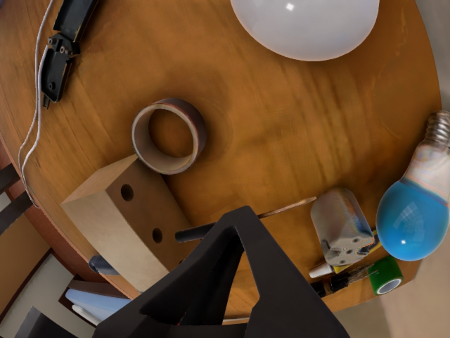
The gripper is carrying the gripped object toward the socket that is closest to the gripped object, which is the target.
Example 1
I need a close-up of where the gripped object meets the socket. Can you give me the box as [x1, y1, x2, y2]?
[120, 200, 220, 300]
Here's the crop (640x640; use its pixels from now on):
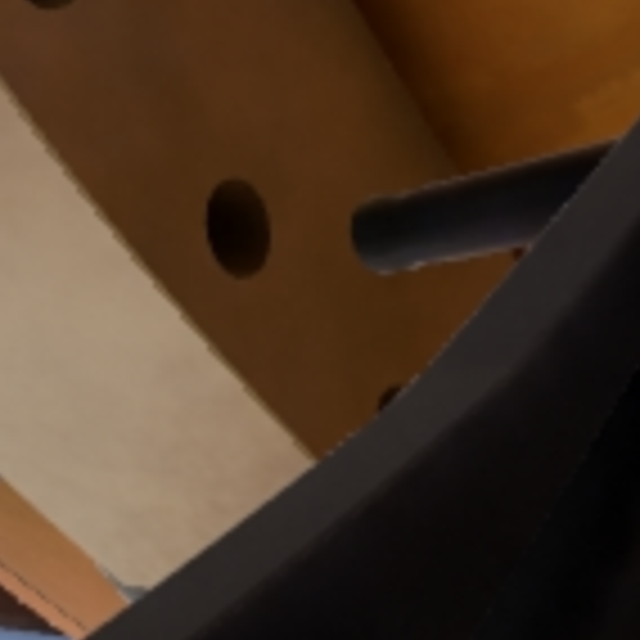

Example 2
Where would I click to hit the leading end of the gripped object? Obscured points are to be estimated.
(374, 236)

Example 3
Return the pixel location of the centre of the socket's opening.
(239, 228)

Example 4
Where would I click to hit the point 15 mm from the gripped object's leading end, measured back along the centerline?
(495, 209)

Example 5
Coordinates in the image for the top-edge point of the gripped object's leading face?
(366, 197)

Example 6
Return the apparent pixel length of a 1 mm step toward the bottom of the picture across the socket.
10.2

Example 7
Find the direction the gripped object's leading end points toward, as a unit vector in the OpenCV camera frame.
[-0.82, 0.35, 0.44]

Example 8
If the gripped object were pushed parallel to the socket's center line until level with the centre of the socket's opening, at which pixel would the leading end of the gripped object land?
(256, 247)

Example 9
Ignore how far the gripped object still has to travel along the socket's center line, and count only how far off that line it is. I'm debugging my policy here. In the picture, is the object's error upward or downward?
Downward

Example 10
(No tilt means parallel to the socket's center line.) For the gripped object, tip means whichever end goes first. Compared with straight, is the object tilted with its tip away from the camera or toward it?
It's tilted with its tip away from the camera.

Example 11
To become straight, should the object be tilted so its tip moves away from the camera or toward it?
It should be tilted so its tip moves toward the camera.

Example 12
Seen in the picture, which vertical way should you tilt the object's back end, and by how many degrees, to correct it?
Down, 4°

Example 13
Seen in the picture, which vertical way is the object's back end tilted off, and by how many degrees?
Up, 4°

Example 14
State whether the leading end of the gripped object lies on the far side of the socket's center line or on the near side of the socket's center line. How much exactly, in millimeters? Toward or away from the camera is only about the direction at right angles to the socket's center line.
2.4 mm to the far side

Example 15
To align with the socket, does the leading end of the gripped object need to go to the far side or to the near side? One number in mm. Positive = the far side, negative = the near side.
-2.4
